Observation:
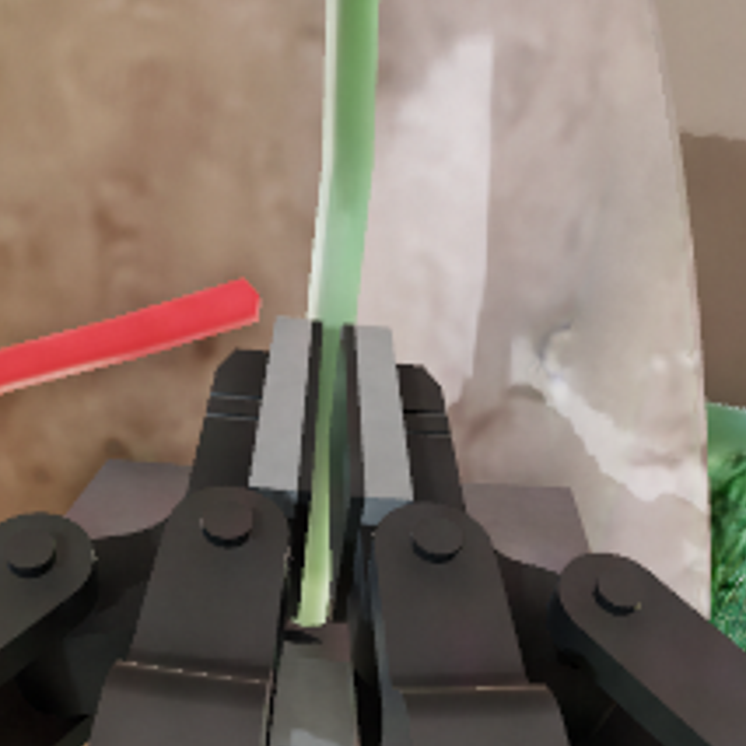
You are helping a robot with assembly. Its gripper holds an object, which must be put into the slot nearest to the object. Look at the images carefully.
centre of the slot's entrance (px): [293, 635]
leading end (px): [305, 626]
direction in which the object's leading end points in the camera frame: [-0.02, 0.92, 0.40]
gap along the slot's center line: 1.8 mm
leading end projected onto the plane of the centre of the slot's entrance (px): [306, 634]
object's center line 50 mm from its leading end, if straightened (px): [303, 363]
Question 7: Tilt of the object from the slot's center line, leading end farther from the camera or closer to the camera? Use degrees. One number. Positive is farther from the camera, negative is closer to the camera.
0
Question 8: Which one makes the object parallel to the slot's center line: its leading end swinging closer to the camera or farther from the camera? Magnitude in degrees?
0°
